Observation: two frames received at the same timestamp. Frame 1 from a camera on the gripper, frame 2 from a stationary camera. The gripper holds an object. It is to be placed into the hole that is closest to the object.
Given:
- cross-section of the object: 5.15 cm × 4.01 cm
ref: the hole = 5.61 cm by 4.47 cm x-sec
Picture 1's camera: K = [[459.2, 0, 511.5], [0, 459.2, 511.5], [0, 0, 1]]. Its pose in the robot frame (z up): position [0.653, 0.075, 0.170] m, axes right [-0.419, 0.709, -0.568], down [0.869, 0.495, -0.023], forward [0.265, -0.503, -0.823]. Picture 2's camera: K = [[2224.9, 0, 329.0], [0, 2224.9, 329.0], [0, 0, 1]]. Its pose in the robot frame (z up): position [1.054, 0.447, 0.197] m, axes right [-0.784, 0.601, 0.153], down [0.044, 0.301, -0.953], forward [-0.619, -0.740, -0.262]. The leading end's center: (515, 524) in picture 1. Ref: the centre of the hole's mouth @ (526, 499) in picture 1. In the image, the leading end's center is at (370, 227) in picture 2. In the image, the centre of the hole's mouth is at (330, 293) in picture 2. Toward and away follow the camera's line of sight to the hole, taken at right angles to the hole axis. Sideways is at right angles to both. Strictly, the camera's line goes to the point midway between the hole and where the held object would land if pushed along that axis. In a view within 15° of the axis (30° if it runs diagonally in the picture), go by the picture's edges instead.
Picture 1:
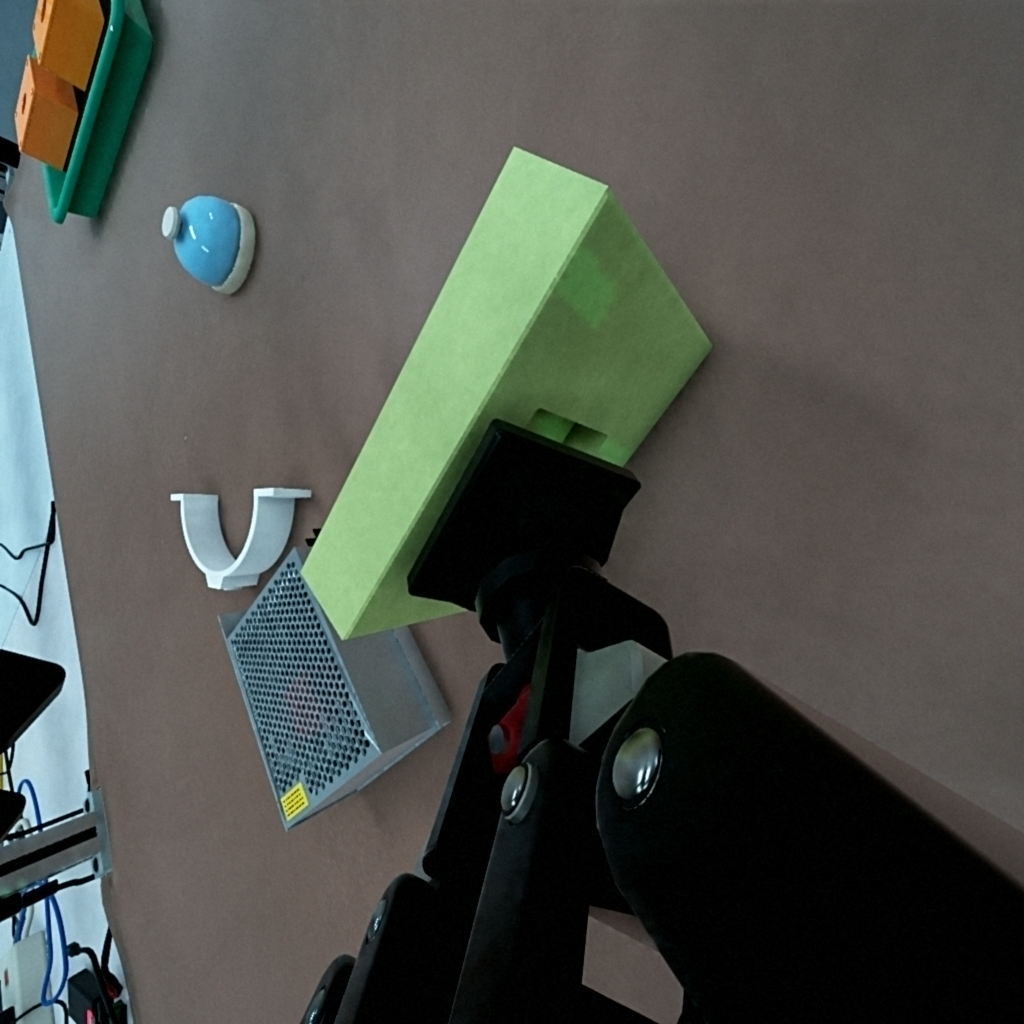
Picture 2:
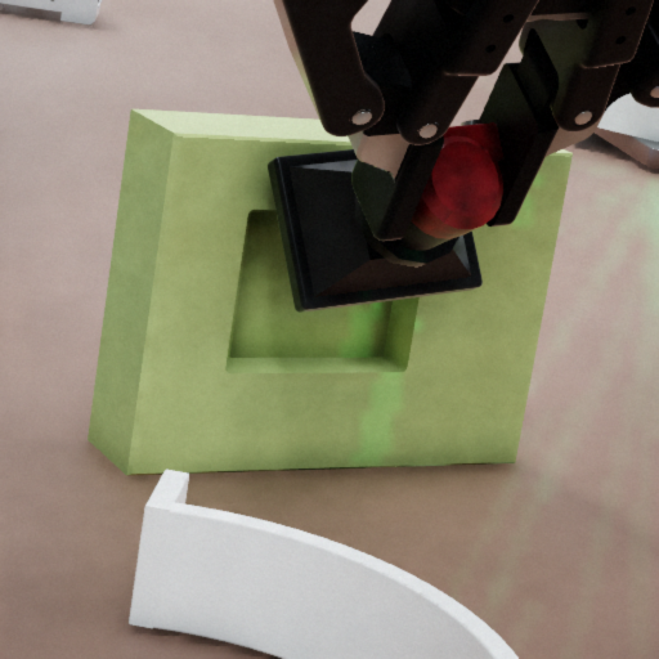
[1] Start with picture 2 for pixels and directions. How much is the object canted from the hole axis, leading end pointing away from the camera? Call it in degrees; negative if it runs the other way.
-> 20.2
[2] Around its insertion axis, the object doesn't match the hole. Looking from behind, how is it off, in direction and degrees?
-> Counter-clockwise by 7.8°
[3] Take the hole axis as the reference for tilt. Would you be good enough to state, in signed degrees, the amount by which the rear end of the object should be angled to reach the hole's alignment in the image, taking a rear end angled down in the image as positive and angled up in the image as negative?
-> +22.7°
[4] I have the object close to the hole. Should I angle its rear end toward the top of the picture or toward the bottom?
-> Bottom
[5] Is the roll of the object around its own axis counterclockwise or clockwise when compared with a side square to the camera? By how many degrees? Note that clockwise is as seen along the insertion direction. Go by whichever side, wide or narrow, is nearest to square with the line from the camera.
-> Clockwise, 22.9 degrees
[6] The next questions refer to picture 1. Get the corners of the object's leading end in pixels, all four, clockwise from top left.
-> (492, 413), (633, 469), (531, 601), (405, 576)
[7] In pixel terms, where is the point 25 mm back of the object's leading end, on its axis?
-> (540, 600)
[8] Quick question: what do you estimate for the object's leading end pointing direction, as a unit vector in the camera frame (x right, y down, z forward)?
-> [-0.21, -0.63, 0.75]
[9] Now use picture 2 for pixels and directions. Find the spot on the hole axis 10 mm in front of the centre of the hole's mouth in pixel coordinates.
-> (348, 304)
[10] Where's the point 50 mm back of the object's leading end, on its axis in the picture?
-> (451, 177)
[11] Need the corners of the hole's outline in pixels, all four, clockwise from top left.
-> (248, 209), (433, 215), (406, 372), (224, 373)
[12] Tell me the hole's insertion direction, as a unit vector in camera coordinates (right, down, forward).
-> [-0.47, -0.30, 0.83]
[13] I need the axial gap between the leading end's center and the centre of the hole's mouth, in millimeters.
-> 13.3 mm
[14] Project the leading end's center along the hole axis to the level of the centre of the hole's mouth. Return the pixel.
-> (346, 214)
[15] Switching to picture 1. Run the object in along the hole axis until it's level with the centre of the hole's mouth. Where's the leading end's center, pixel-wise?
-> (484, 493)
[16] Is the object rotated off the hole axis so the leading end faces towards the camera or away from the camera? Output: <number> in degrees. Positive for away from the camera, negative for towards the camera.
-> 25.0
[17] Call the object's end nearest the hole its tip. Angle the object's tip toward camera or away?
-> toward
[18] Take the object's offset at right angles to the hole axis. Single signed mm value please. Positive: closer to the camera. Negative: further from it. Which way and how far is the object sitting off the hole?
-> 20.7
